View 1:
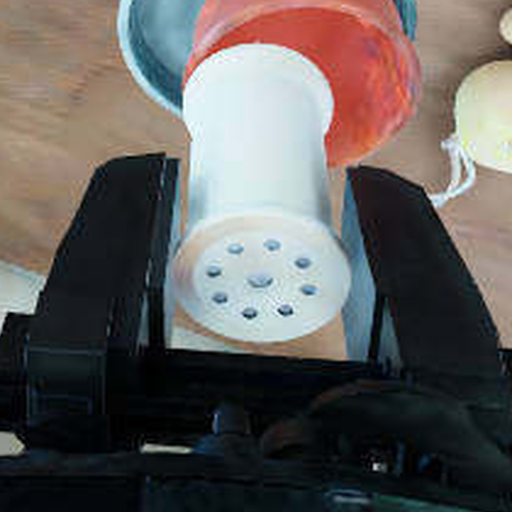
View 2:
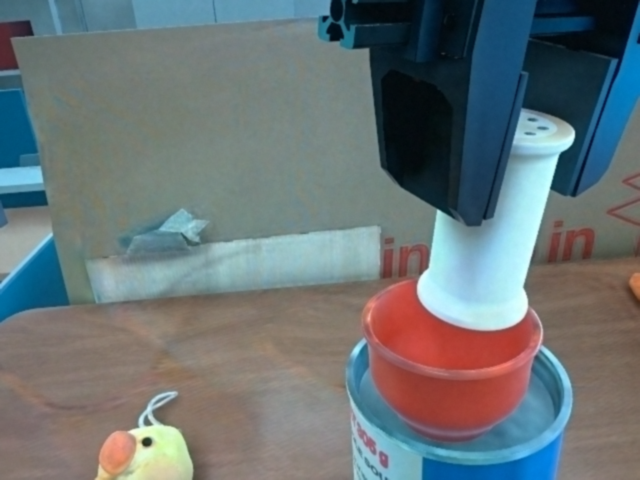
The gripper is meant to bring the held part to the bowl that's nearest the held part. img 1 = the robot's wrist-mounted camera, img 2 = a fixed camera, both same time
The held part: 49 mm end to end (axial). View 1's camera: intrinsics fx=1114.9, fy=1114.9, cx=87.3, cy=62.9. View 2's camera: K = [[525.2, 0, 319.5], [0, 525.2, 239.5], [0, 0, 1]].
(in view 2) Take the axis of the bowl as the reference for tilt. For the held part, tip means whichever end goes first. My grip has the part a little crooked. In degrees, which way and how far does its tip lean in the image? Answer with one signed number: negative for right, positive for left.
6°

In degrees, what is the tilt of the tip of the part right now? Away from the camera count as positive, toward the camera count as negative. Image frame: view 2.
+4°

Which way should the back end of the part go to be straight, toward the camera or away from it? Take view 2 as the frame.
Away from the camera, by 4°.

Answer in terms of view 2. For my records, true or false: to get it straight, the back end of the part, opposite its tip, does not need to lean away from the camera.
False

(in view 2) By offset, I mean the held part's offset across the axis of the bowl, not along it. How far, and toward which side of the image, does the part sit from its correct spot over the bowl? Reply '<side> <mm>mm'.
right 5.4mm

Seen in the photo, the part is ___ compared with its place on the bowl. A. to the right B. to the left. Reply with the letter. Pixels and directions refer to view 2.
A

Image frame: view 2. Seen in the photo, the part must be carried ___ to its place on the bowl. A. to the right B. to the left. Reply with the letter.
B

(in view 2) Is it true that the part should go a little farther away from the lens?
No
